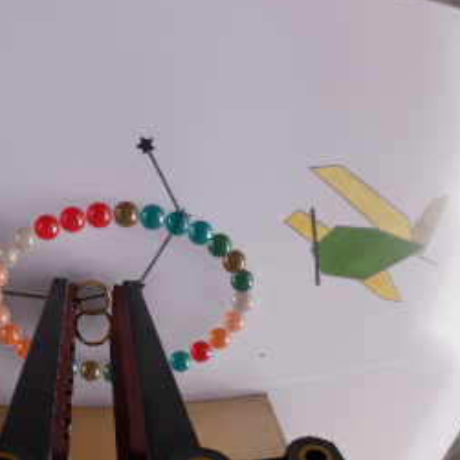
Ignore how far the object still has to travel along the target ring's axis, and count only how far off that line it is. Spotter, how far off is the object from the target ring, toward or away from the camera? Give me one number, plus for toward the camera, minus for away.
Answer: -6 mm

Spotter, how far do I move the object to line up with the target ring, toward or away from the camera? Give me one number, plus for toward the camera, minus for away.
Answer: +6 mm

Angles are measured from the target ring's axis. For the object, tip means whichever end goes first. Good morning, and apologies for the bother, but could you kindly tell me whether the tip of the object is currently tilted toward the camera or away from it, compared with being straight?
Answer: Away
